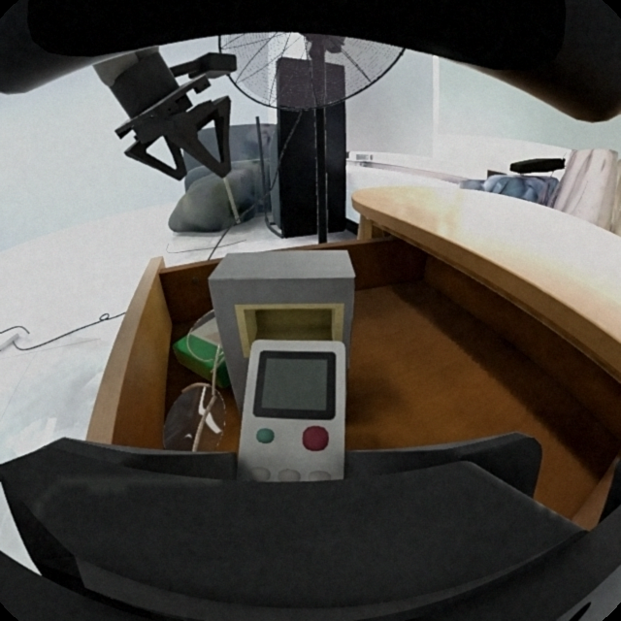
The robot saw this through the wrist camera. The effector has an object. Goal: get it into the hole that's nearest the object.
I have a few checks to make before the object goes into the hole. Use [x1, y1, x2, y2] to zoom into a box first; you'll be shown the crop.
[190, 260, 420, 490]
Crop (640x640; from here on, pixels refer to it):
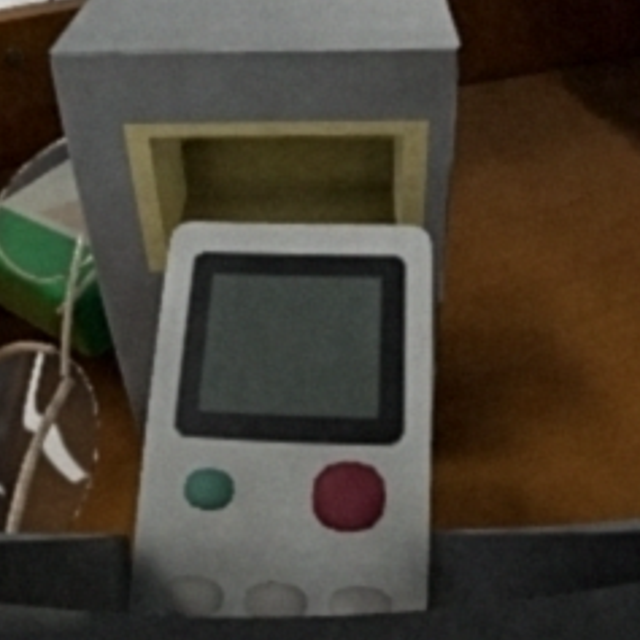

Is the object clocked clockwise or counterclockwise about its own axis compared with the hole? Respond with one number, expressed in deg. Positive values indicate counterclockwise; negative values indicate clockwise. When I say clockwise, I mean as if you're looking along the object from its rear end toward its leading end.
1

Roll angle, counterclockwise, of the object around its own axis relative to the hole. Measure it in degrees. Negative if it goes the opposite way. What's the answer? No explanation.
1

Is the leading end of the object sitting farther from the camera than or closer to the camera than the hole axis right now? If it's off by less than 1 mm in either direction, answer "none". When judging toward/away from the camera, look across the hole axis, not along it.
none

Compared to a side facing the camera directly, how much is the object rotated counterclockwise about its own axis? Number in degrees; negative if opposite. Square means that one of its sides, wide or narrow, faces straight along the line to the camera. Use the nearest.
6

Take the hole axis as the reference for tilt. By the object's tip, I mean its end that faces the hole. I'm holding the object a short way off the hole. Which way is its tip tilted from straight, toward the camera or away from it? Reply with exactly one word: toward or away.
toward

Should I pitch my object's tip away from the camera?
Yes.

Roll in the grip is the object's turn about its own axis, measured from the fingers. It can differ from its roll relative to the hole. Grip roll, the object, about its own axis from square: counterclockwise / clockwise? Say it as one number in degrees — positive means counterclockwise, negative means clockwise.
7
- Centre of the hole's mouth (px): [278, 202]
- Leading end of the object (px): [306, 256]
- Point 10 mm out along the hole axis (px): [274, 235]
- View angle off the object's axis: 66°
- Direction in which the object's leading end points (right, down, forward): [0.04, -0.84, 0.54]
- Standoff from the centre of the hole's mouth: 14.5 mm
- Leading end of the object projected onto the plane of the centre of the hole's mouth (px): [309, 205]
